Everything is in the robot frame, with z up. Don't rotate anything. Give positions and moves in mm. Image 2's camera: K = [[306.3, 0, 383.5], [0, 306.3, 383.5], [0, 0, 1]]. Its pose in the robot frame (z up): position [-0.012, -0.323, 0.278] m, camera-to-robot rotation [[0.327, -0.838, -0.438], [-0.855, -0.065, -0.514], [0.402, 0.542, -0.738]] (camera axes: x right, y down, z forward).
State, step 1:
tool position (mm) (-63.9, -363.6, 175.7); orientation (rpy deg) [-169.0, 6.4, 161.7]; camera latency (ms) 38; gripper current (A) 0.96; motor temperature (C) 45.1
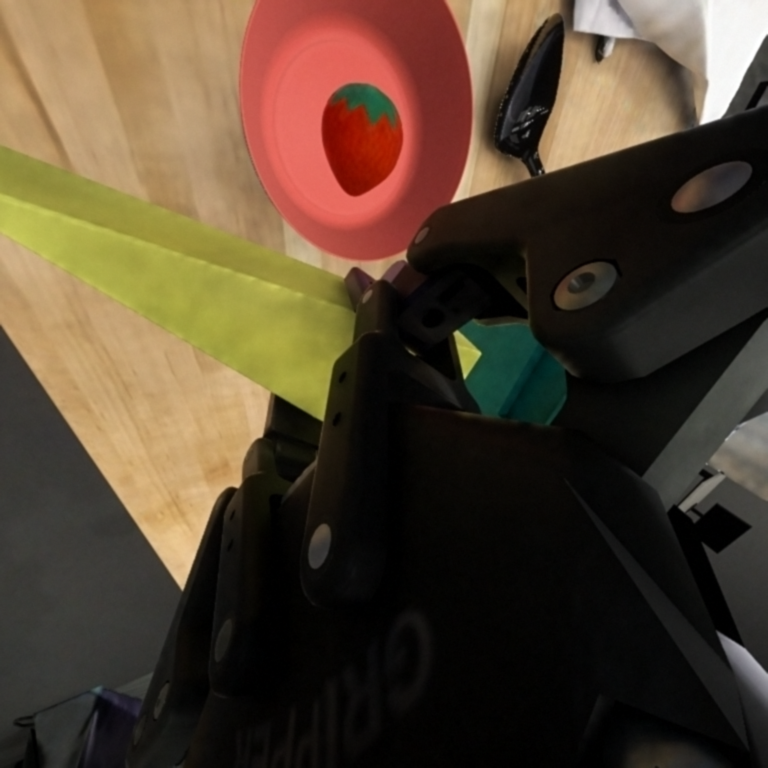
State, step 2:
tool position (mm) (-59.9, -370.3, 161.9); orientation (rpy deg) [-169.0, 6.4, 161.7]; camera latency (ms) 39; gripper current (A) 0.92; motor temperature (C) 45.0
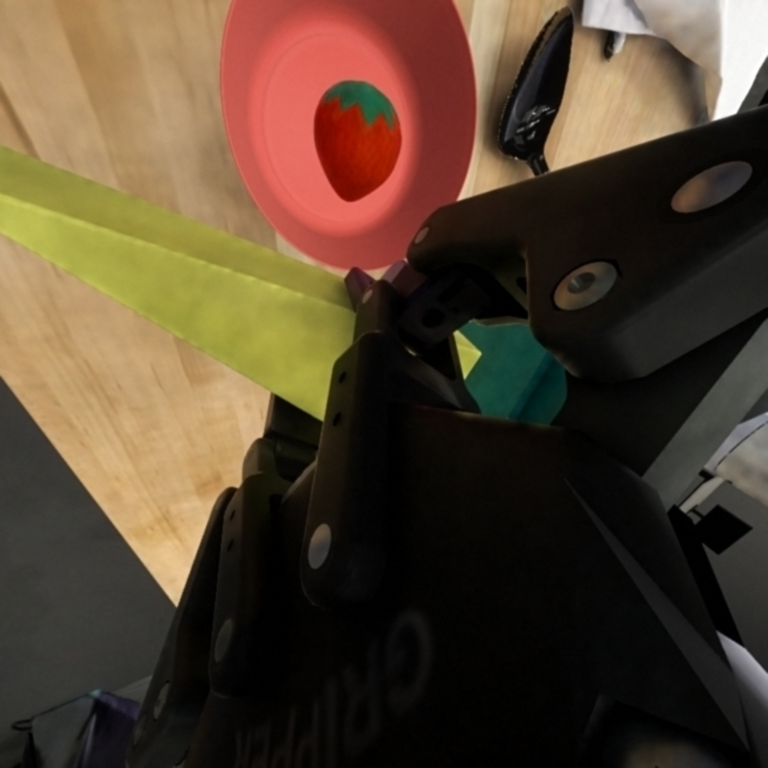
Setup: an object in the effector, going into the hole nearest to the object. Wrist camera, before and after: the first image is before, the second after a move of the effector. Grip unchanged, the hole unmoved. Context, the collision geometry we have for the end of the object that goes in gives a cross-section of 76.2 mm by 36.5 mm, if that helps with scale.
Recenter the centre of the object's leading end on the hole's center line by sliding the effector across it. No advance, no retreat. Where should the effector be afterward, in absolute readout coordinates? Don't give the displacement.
(-59.8, -370.3, 162.3)
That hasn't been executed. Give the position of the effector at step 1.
(-63.9, -363.6, 175.7)
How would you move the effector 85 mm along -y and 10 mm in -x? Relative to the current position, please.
(-10.0, -85.0, 0.0)
